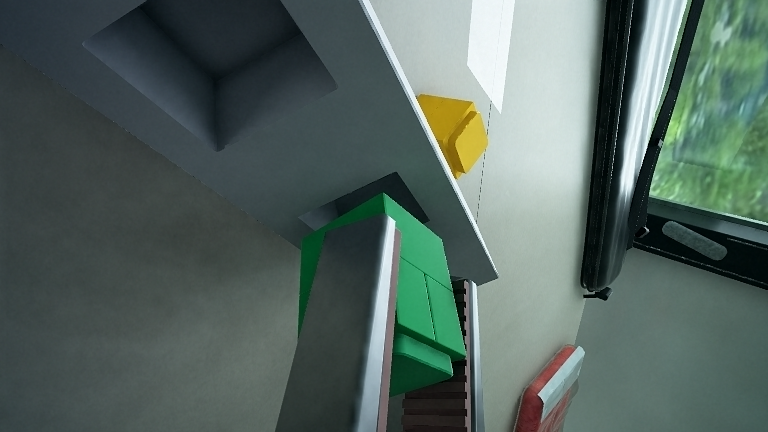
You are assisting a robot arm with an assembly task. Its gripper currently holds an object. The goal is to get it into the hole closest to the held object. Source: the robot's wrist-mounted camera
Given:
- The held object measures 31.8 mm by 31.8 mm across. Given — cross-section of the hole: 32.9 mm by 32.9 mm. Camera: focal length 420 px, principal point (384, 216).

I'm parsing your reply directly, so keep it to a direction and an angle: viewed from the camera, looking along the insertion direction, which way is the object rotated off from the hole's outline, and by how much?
counterclockwise 13°
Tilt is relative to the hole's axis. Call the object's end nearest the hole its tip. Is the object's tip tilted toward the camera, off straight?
No.
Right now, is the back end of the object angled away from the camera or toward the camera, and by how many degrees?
Toward the camera, 5 degrees
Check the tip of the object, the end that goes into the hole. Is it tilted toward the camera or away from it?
Away from it
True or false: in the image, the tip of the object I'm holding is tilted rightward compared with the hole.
True
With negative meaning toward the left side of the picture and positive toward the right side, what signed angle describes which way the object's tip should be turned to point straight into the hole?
-8°
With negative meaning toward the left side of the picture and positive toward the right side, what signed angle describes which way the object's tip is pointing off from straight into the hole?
+8°
